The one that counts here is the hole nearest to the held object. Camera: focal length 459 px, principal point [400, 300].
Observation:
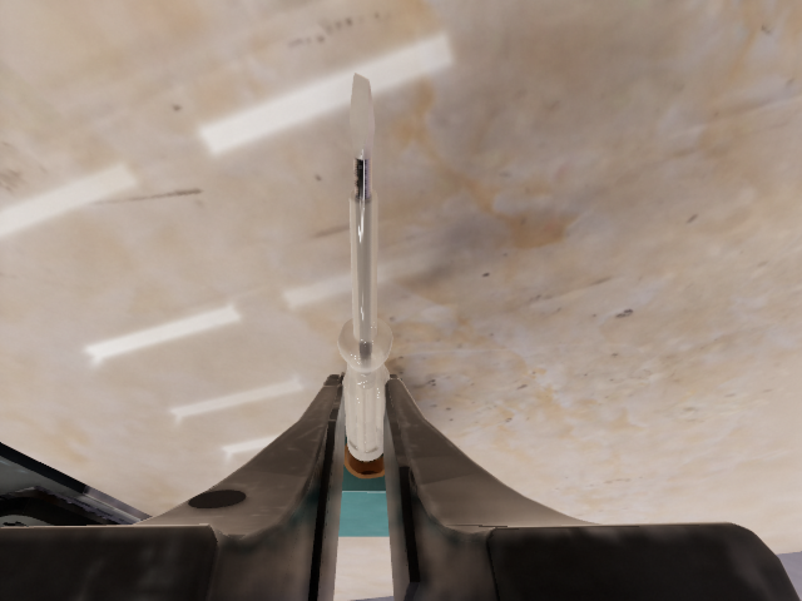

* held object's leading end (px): [367, 448]
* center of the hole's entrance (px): [368, 455]
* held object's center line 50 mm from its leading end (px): [366, 382]
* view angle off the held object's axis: 22 degrees
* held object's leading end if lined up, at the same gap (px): [368, 453]
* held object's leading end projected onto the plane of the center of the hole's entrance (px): [367, 450]
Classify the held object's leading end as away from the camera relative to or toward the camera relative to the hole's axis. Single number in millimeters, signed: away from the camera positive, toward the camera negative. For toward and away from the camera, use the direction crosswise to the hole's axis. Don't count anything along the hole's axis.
2.1
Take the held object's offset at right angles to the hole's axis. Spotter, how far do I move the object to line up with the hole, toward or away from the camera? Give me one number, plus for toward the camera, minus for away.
+2.1 mm
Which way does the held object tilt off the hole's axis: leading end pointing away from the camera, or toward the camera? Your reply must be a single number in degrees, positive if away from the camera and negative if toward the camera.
5
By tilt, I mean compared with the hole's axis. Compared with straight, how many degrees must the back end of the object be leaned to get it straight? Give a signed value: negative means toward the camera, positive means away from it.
+5°
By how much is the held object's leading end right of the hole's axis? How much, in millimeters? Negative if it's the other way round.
-0.4
